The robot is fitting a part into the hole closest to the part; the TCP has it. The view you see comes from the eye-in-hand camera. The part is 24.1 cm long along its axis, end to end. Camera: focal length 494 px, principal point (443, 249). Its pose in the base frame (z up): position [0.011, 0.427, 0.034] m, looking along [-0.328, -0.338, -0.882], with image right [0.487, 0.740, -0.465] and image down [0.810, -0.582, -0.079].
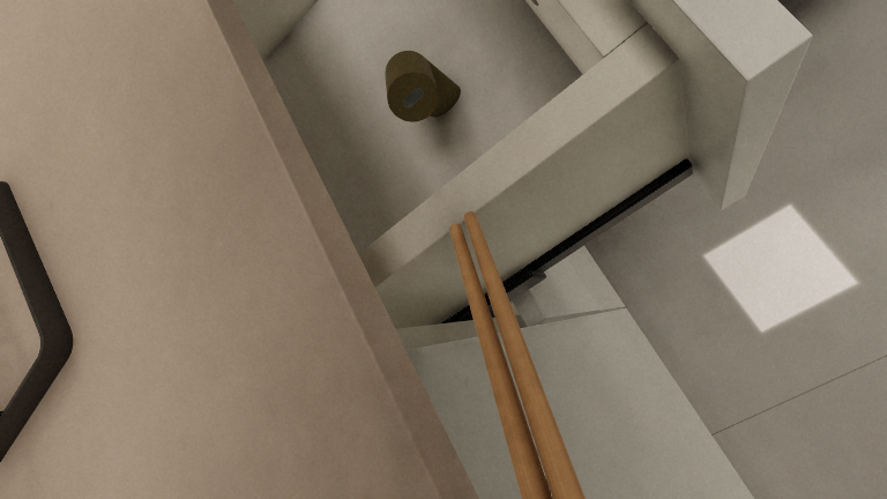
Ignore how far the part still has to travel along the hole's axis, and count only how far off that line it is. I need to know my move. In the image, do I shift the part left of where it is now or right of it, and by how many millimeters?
Left of it, 9.0 mm
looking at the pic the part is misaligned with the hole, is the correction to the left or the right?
to the left
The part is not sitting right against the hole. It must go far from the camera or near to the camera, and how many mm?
Far from the camera, by 2.1 mm.
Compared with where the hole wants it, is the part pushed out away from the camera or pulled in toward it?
Pulled in
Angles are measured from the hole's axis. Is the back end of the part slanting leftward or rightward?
It slants rightward.
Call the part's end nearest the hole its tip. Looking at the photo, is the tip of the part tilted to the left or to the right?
To the left.
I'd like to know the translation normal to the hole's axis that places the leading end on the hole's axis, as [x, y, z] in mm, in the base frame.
[-1.6, -8.8, 2.3]
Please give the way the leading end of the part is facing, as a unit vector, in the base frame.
[-0.82, -0.02, -0.57]
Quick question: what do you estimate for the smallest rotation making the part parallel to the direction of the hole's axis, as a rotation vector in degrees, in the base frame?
[1, -1, -1]
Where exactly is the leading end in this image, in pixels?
(462, 221)
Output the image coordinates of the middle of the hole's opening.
(413, 97)
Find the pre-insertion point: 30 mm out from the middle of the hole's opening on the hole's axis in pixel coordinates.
(417, 118)
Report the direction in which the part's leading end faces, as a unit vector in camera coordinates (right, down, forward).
[-0.15, -0.61, 0.78]
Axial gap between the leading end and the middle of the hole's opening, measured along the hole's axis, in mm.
137.0 mm
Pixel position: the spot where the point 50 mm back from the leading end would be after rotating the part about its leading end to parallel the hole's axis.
(487, 315)
